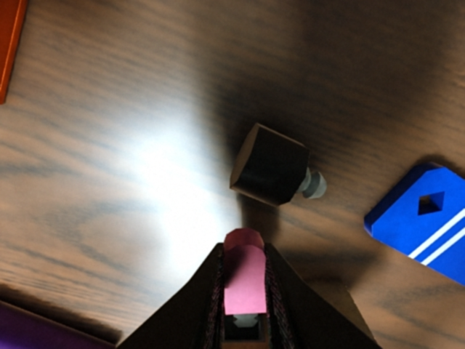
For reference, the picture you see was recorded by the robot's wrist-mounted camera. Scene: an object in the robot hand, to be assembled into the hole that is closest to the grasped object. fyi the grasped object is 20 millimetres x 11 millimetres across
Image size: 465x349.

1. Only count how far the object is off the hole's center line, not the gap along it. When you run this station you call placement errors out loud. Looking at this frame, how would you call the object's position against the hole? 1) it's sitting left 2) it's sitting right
2
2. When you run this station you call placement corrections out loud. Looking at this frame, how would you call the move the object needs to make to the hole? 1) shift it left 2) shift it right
1
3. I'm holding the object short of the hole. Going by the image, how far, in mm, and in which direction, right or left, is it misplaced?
2.3 mm, right
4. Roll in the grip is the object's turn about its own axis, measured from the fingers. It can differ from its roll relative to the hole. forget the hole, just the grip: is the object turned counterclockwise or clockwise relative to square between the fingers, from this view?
counterclockwise
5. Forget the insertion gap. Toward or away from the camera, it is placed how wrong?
Too much toward the camera
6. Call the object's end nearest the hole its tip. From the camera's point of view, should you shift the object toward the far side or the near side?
The far side
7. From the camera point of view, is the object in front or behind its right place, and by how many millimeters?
In front, 1.9 mm
